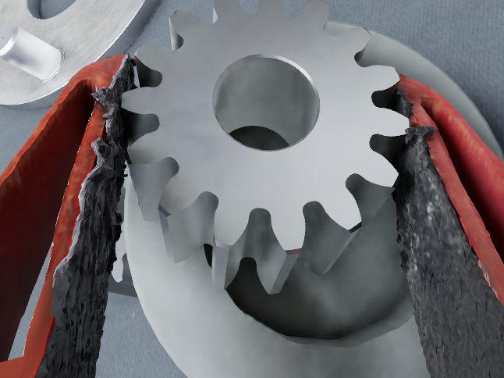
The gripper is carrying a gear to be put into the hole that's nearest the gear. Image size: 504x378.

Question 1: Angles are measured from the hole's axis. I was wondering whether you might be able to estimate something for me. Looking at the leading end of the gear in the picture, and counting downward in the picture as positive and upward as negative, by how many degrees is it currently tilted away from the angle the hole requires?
+11°

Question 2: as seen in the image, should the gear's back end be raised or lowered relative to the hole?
it should be lowered.

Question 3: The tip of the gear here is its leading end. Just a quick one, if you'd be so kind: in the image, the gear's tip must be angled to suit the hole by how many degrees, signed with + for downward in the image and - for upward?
-11°

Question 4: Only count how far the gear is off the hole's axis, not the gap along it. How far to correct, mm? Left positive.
-13.4 mm

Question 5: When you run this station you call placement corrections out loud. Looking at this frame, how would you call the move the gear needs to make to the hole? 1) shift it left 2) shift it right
2

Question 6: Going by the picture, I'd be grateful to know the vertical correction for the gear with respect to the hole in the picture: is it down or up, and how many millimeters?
Down, 4.9 mm

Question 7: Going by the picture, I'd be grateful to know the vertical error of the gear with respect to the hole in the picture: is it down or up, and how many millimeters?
Up, 4.9 mm

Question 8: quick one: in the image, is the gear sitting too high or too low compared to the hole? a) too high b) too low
a
